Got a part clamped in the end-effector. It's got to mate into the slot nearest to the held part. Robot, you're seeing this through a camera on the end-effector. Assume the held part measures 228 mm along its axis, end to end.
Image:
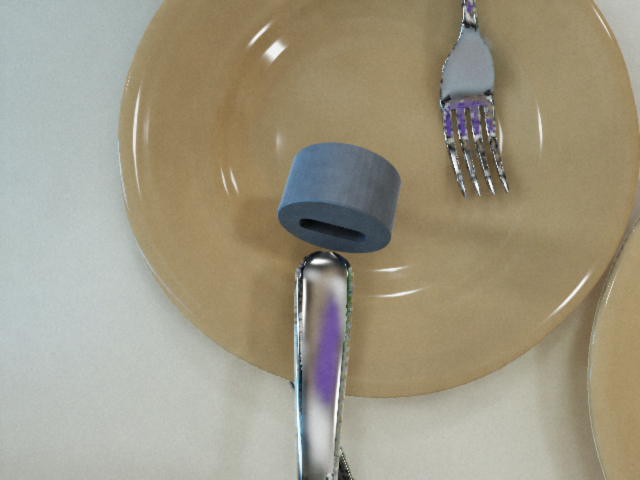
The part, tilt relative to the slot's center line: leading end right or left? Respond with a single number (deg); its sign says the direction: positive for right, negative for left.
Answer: -11
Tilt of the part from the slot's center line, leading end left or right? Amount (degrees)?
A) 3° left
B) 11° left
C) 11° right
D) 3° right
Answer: B
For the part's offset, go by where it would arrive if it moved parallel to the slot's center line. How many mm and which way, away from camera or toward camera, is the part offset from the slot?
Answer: 6.0 mm away from the camera.
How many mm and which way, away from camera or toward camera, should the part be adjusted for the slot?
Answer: 6.0 mm toward the camera.
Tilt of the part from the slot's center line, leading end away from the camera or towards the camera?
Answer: towards
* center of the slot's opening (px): [332, 230]
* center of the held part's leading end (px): [325, 252]
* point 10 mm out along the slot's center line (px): [325, 258]
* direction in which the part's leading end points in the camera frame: [0.04, -0.95, 0.31]
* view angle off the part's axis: 74°
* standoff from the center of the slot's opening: 6.0 mm
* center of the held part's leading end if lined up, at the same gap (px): [328, 247]
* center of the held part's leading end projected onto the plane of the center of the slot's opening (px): [329, 236]
